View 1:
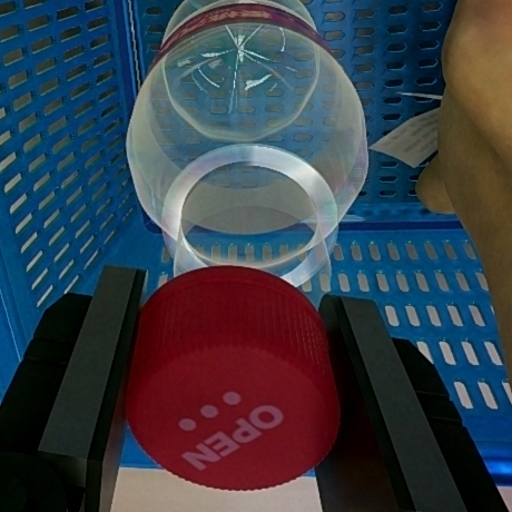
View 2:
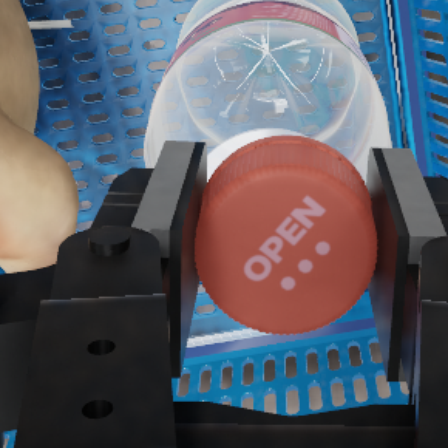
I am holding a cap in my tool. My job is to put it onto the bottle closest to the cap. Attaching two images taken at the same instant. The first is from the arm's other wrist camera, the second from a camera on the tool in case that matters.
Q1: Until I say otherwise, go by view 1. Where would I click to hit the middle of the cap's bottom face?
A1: (228, 342)

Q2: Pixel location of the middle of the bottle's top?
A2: (248, 227)

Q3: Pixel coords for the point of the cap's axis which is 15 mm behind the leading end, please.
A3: (230, 424)

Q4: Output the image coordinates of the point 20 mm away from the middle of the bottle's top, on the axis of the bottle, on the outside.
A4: (251, 294)

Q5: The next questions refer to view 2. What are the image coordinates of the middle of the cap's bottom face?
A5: (286, 217)

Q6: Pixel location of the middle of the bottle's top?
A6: (269, 209)

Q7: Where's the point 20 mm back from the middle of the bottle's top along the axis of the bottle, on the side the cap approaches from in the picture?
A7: (269, 254)

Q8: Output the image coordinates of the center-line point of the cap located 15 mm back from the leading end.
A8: (286, 254)

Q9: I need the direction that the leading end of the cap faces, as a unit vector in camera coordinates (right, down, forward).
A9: [-0.05, -0.21, 0.98]

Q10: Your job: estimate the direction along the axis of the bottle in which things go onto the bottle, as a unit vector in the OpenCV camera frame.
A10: [-0.07, -0.23, 0.97]

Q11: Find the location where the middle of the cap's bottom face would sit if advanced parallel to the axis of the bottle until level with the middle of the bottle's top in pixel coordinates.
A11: (283, 172)

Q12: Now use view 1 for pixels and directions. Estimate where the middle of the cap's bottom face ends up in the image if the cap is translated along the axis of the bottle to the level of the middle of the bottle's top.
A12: (229, 260)

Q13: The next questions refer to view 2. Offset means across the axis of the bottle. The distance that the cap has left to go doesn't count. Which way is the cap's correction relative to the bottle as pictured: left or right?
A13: Left

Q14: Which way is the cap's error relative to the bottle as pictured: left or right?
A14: Right

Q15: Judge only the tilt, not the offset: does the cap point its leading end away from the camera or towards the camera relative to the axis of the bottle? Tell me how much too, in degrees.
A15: away, 1 degree

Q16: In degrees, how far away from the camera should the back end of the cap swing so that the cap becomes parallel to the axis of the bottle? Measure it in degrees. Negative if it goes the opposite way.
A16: 1

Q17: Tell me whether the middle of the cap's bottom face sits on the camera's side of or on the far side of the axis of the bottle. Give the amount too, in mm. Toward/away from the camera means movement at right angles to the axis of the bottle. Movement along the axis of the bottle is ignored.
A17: camera's side, 8 mm

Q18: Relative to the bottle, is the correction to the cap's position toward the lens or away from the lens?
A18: Away from the lens

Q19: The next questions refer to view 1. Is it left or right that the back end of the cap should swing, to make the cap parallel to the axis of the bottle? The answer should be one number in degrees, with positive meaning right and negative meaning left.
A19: -1
